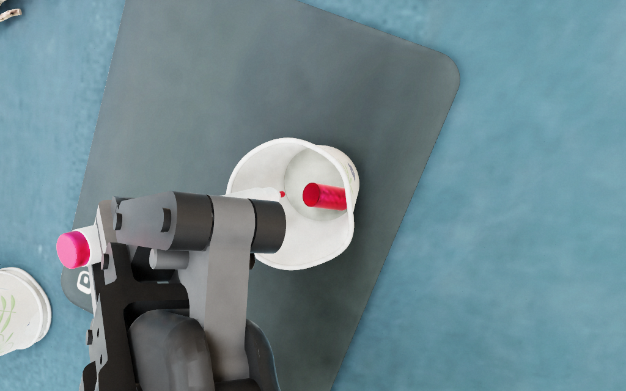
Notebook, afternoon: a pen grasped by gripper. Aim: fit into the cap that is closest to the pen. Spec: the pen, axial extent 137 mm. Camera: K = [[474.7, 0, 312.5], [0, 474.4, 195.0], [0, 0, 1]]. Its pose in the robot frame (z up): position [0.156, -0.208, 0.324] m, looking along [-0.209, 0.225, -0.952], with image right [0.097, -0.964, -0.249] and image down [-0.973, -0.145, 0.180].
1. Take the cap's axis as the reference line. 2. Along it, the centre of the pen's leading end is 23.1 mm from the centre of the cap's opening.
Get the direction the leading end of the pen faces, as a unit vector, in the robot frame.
[0.02, -0.28, -0.96]
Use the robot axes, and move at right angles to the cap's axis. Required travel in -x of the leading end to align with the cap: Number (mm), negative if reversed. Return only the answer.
-2
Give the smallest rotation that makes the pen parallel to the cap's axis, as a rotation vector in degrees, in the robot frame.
[-15, 11, -4]
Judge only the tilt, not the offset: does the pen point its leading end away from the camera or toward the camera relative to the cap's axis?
Away
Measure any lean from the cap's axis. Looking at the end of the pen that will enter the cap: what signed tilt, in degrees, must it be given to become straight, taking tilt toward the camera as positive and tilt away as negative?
14°
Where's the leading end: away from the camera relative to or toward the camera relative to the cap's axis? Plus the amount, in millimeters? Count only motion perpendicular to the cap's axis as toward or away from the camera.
1 mm away
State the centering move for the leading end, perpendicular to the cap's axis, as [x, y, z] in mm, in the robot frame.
[1.9, -0.5, -0.1]
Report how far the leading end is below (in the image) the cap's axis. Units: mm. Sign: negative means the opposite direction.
2
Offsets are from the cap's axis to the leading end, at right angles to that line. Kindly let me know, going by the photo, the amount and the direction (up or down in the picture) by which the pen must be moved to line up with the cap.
Up, 2 mm
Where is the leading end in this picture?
(283, 193)
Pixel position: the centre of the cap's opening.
(311, 194)
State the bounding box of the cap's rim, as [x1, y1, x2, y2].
[303, 183, 318, 205]
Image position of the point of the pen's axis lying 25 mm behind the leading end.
(257, 200)
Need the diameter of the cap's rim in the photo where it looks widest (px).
22
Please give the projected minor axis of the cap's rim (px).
15
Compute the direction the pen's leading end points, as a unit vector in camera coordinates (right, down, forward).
[0.51, -0.15, 0.85]
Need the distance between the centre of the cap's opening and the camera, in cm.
30.0 cm
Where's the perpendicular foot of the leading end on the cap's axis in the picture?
(284, 190)
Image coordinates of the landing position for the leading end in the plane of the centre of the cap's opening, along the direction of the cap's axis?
(310, 197)
